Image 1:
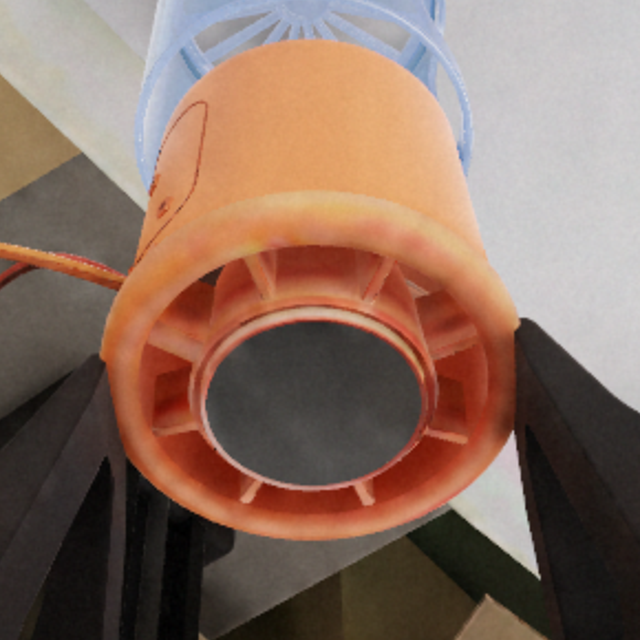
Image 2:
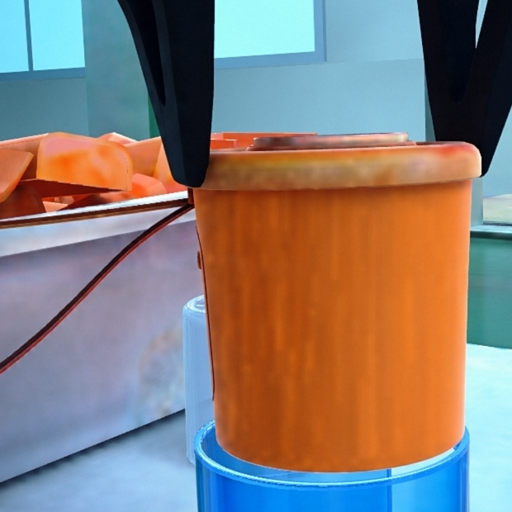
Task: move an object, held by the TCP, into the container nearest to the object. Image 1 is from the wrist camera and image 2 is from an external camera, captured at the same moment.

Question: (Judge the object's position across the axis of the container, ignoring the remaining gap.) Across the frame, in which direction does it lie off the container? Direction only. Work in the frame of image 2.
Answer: right
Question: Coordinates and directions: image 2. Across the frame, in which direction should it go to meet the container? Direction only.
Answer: left
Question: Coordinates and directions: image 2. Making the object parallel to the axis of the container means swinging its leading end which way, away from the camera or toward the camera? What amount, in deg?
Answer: Away, 1.4°
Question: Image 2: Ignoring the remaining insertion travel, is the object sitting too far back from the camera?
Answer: No.
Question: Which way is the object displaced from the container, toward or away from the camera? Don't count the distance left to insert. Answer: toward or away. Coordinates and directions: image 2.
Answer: toward
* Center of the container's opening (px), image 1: (303, 145)
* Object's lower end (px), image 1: (307, 172)
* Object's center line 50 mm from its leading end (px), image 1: (312, 364)
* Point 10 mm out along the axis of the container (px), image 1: (303, 178)
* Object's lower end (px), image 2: (339, 432)
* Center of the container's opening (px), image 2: (331, 434)
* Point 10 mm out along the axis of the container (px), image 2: (329, 386)
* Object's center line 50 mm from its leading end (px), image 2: (331, 182)
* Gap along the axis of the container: 1.7 mm
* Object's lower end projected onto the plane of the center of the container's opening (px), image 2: (340, 440)
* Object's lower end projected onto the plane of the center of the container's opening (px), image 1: (307, 166)
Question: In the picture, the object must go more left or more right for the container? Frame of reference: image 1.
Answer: More left
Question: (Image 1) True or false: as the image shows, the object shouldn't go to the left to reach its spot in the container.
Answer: False
